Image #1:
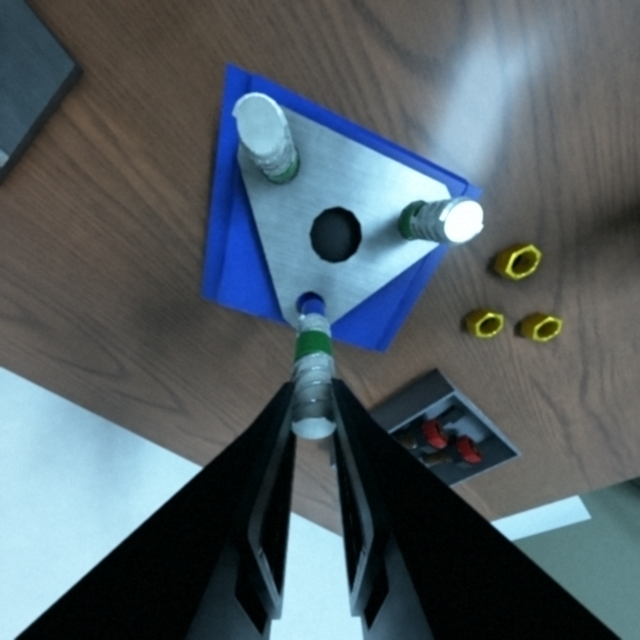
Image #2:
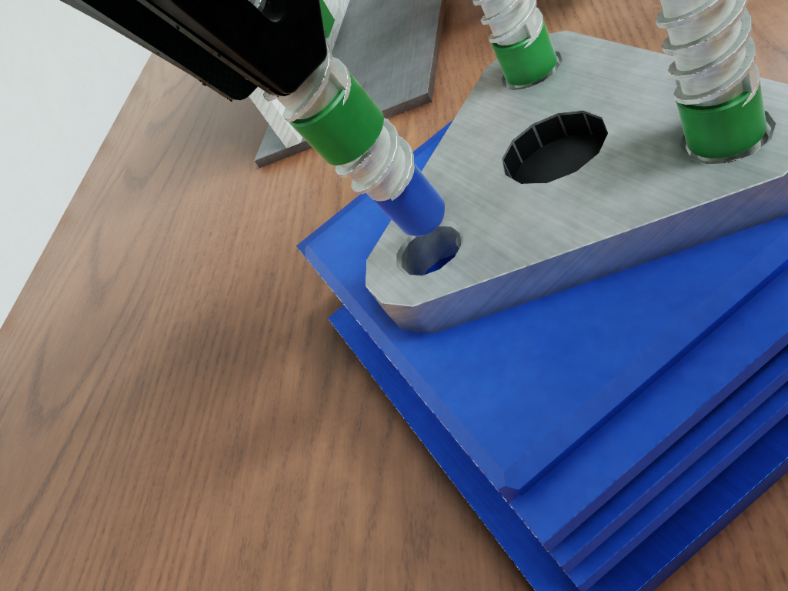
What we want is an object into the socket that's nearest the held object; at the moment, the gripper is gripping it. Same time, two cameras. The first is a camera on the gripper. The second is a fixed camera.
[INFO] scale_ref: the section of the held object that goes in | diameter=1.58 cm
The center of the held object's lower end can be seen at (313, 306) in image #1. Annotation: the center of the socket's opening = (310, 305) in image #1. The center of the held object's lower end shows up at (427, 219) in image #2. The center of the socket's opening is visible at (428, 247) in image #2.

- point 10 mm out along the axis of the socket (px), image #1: (310, 310)
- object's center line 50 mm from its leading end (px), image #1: (313, 358)
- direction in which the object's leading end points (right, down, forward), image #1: [-0.02, -0.58, 0.81]
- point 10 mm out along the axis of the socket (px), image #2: (415, 226)
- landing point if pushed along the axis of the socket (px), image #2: (440, 241)
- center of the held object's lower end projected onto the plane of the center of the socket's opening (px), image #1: (313, 301)

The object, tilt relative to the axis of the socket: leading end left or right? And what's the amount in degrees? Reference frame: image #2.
right, 8 degrees

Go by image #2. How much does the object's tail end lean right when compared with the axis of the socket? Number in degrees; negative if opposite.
-8

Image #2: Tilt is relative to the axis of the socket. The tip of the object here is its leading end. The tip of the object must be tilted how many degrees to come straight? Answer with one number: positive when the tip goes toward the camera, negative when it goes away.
+5°

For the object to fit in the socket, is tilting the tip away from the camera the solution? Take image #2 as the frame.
No

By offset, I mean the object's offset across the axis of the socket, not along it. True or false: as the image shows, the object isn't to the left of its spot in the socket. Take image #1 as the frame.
True

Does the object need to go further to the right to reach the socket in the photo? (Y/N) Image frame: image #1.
N
